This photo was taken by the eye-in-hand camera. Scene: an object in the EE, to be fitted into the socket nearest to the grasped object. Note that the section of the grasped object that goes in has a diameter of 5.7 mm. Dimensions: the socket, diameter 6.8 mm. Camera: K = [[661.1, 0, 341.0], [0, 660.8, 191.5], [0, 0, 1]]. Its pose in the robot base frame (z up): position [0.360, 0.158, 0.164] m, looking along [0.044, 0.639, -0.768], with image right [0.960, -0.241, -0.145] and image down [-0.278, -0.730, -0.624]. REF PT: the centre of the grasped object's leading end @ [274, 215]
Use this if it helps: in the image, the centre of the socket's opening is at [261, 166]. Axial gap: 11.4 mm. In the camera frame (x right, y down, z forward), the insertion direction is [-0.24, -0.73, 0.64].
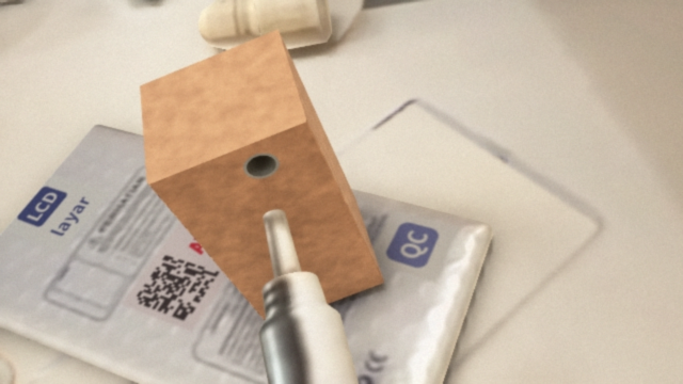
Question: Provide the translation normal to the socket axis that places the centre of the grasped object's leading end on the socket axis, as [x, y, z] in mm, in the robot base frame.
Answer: [0.1, 0.0, 4.4]

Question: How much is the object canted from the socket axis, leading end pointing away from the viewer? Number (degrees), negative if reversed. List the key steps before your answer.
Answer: If it were straight, the object would be seen about 51° from end-on
It's seen about 61° from end-on
Its back end leans 61 - 51 = 10° away from the viewer, so its leading end points toward the viewer
So: -10

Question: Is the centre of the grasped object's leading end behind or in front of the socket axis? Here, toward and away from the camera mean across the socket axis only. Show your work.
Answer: Leading end at [274, 215], socket at [261, 166]
Gap along the axis ≈ 11.4 mm
Pushed straight in, it lands at [265, 178]
Its miss has a component of 13.2 px away from the viewer
Scale that way ≈ 2.97 px/mm
Offset = 13.2 / 2.97 = 4.4 mm
So: behind

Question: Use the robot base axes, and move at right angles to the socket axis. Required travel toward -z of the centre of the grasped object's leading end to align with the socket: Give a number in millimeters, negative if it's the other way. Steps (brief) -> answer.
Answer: Move to the right ≈ -0.3 mm, along [1.00, 0.00, -0.08]
Move away from the viewer ≈ -4.4 mm, along [-0.08, 0.00, -1.00]
z: -0.3 × -0.08 + -4.4 × -1.0 = 4.4 mm
So: -4.4

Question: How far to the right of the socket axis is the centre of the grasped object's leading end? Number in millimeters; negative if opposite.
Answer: 0.3
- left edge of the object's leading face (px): [262, 218]
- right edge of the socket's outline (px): [276, 162]
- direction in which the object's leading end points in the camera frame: [-0.25, -0.84, 0.49]
